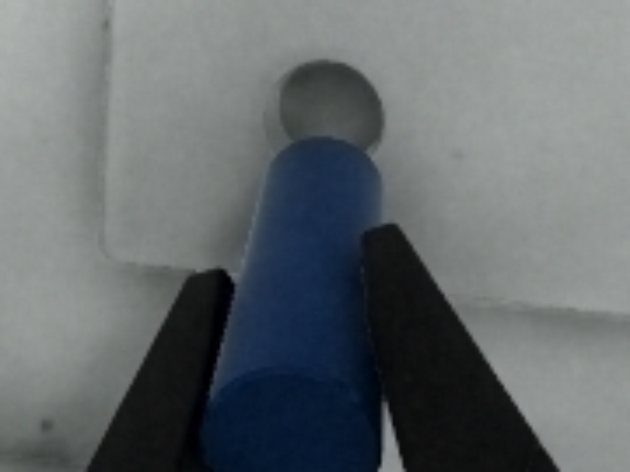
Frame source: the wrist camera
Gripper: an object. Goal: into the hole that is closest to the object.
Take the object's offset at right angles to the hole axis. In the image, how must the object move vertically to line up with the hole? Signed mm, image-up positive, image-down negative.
+8.3 mm
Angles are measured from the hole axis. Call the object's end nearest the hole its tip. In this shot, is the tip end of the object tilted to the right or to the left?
It's tilted to the left.
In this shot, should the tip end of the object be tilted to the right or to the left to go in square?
It should be tilted to the right.
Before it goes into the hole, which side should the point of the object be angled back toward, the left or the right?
It should be angled back toward the right.
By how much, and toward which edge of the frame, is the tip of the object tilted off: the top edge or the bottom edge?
14° toward the top edge
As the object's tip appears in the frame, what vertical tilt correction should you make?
Tip tilted down
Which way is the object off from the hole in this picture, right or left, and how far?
Right, 1.0 mm
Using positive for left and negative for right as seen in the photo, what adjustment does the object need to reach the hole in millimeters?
+1.0 mm
